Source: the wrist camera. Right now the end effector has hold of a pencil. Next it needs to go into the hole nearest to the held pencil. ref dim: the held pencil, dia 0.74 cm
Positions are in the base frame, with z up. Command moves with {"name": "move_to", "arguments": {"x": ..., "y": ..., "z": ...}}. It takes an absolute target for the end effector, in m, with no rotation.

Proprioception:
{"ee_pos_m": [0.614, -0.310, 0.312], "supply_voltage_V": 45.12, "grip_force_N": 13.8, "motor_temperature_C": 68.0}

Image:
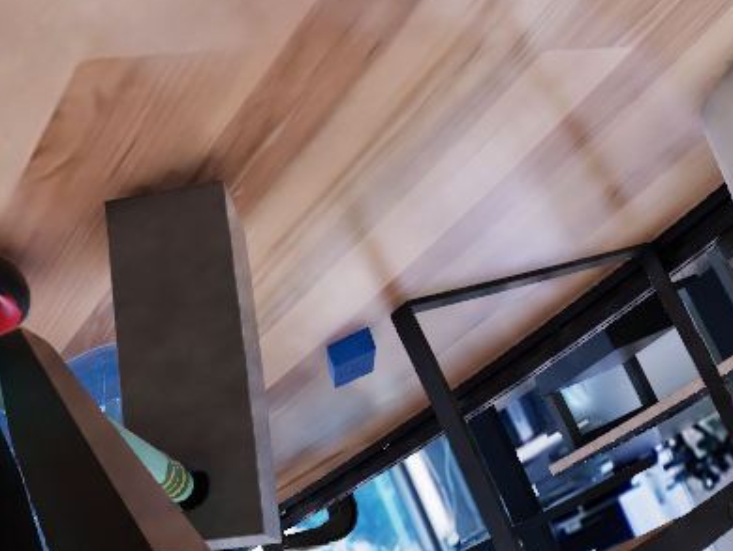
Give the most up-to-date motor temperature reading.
68.0 C
